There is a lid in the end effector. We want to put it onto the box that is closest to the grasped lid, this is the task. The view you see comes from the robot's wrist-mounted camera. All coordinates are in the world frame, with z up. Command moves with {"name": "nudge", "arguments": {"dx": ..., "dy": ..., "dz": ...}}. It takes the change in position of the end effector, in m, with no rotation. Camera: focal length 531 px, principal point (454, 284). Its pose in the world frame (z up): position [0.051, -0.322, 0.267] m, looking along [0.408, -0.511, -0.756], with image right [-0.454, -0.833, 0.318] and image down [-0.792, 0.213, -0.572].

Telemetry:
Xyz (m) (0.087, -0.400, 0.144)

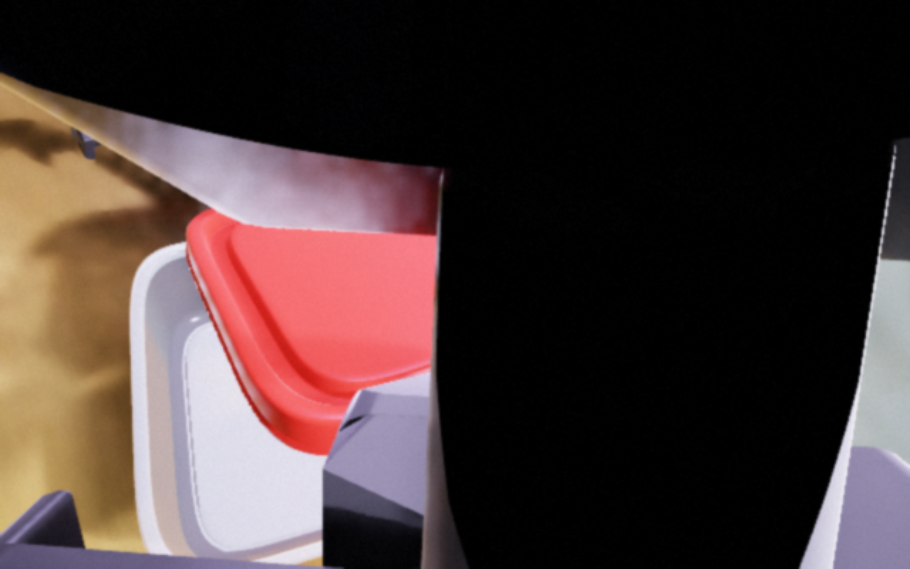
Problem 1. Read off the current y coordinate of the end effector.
-0.400
